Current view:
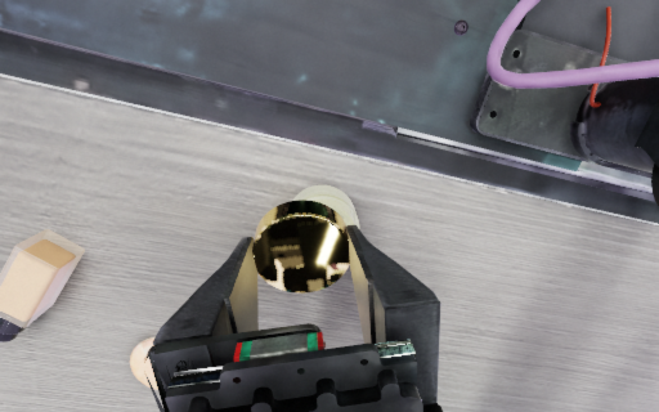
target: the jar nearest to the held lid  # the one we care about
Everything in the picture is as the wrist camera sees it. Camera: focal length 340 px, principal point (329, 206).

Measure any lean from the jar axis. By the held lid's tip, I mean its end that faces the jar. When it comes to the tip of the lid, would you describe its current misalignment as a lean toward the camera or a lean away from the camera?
Toward
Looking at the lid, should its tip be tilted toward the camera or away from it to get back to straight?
away
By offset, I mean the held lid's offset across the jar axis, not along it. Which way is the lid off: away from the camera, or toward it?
toward
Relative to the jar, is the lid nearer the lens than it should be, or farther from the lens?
Nearer
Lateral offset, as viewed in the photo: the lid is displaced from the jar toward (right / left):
Left
